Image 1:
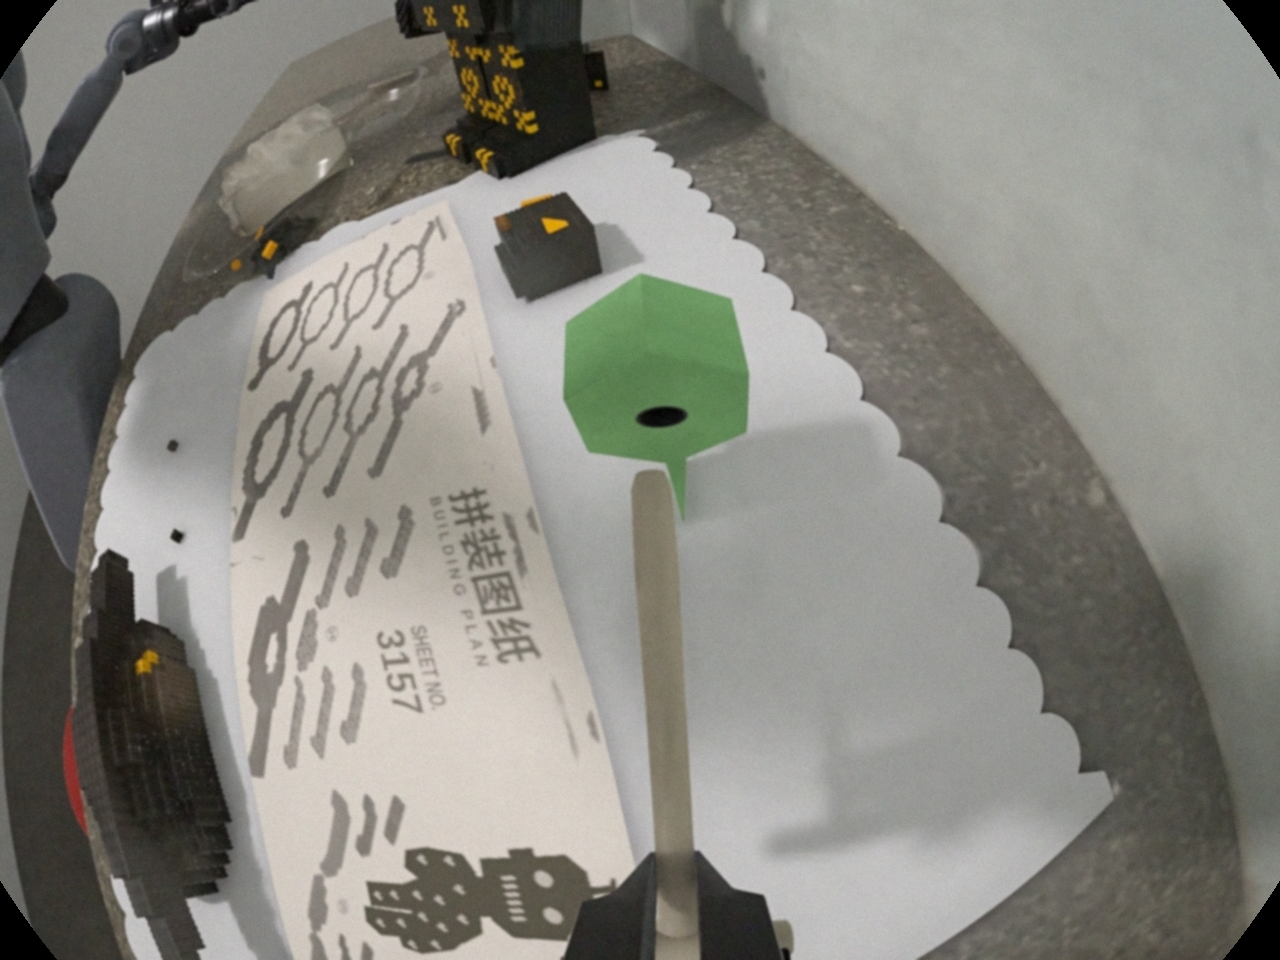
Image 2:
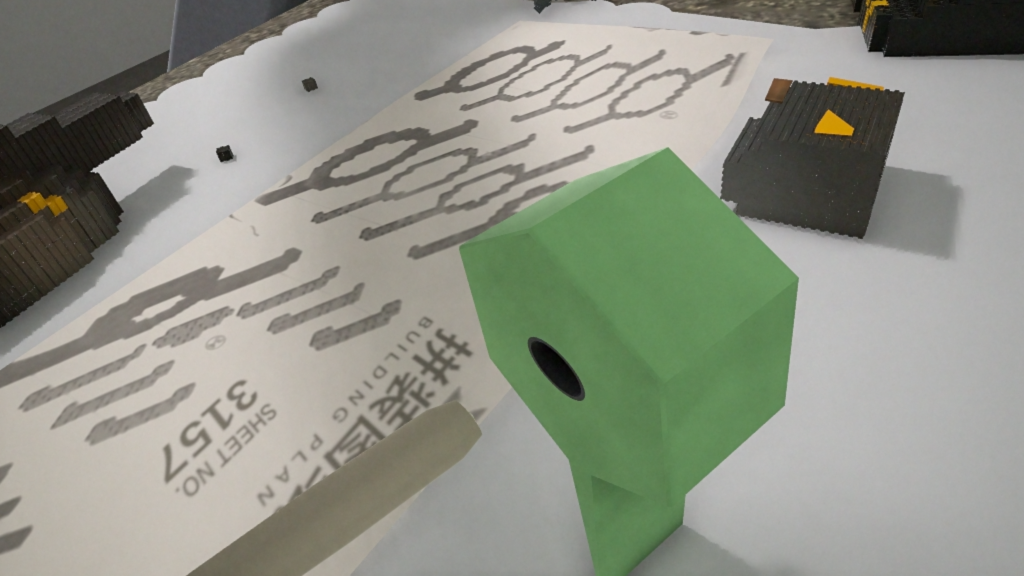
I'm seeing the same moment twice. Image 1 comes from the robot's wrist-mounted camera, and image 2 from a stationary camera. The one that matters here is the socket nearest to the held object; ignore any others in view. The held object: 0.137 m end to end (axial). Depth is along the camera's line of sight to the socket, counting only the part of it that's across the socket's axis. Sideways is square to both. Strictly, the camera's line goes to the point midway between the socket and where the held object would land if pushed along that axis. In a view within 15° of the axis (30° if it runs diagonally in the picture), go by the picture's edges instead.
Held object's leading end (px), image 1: (649, 471)
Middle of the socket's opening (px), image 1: (661, 417)
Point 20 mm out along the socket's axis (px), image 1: (667, 477)
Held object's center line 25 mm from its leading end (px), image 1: (655, 554)
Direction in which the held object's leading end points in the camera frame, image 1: [-0.05, -0.89, 0.45]
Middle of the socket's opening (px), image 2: (555, 368)
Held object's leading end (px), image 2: (472, 414)
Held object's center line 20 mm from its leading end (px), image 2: (374, 483)
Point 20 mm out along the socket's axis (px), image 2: (463, 433)
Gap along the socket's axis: 15.6 mm
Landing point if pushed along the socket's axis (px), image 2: (540, 367)
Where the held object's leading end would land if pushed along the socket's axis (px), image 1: (646, 425)
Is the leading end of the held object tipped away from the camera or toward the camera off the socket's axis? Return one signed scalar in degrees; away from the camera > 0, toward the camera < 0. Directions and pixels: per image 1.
-1
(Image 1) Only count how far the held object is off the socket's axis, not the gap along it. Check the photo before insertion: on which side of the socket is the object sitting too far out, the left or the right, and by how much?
The left, 4.8 mm
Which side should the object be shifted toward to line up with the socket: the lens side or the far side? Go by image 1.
the lens side
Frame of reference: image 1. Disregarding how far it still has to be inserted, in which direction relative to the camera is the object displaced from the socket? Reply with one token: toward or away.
away
